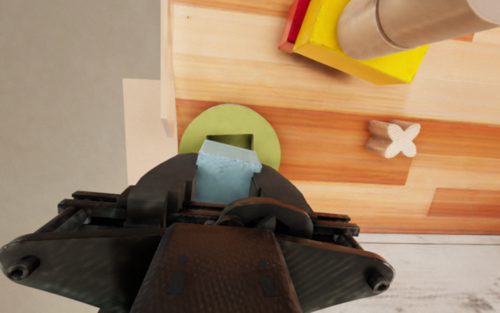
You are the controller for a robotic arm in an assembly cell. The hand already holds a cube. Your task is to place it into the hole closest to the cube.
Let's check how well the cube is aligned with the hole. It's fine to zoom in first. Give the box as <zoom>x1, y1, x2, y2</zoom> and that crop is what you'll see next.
<zoom>180, 100, 280, 200</zoom>
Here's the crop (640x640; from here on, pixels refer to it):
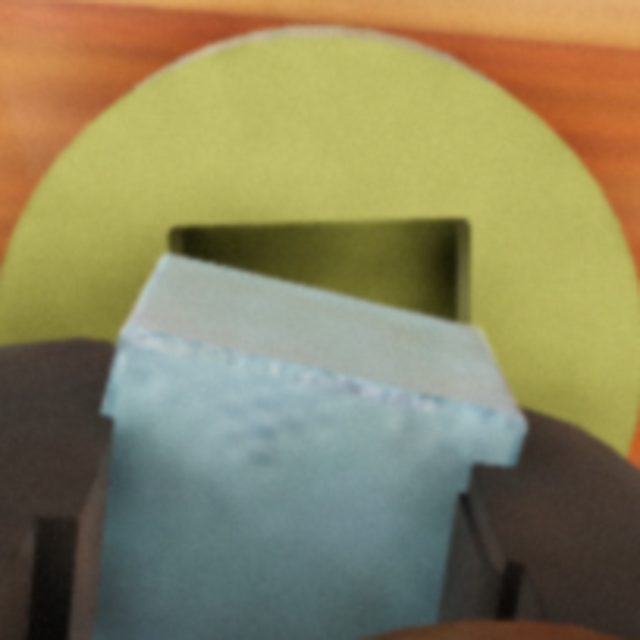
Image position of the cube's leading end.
(284, 445)
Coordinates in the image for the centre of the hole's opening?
(324, 370)
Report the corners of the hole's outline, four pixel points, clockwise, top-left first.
(166, 223), (470, 217), (470, 507), (184, 517)
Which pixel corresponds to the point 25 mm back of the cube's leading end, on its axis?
(280, 555)
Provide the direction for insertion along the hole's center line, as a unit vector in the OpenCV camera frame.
[-0.09, -0.27, 0.96]
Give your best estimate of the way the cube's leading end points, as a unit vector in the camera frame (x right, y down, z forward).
[-0.10, -0.27, 0.96]
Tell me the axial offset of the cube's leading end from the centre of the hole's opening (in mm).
27.4 mm
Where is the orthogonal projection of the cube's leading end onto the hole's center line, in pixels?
(326, 454)
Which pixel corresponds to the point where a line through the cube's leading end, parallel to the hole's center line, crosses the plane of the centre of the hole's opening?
(289, 362)
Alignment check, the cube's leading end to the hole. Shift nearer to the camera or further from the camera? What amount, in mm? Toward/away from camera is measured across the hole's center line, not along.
further, 0.9 mm
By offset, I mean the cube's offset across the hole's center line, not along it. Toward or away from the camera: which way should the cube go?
Away from the camera
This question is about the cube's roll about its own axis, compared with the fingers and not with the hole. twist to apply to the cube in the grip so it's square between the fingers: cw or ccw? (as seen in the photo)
ccw
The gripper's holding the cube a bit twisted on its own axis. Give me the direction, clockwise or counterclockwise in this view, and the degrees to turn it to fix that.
Counterclockwise, 7°
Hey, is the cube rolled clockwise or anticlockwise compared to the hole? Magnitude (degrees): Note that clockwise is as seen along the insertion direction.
clockwise, 16°
